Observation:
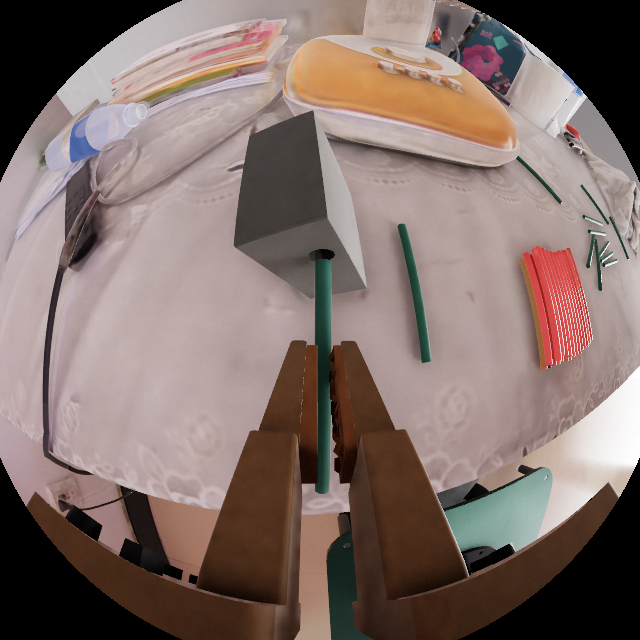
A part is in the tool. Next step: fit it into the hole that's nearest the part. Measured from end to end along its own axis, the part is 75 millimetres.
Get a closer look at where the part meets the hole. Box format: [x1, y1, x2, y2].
[260, 230, 400, 370]
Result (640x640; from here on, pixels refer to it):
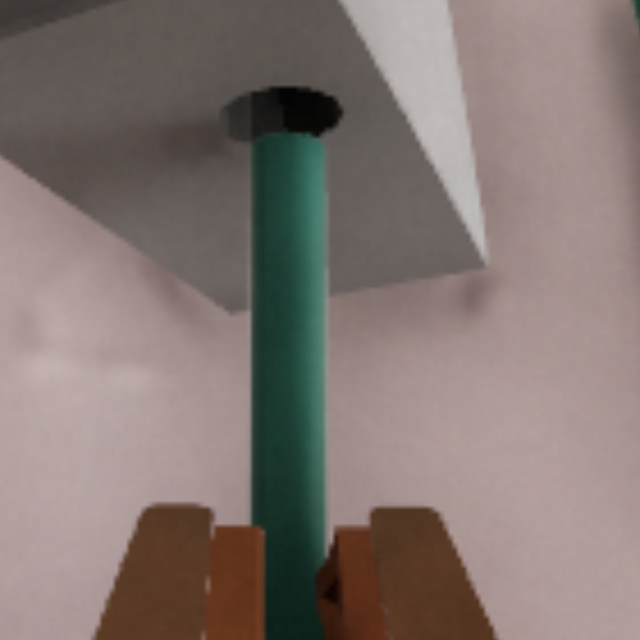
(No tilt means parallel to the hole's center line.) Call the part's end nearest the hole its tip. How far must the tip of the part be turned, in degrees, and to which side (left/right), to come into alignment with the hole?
4.9 degrees, left
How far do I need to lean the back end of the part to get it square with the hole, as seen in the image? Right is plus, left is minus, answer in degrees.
4.9°
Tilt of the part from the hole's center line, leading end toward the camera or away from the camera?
Toward
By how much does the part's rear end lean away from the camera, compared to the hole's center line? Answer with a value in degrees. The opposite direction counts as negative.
7.5
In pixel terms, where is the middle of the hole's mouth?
[279, 117]
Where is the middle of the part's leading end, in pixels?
[287, 142]
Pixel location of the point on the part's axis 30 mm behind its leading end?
[287, 596]
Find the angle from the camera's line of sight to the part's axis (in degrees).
71.1 degrees
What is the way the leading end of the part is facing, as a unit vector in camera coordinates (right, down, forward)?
[0.00, -1.00, 0.08]
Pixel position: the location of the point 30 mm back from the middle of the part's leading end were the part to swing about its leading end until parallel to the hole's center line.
[327, 595]
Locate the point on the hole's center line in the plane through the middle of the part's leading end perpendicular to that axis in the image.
[282, 142]
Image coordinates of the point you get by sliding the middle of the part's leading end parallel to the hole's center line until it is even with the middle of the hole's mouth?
[285, 116]
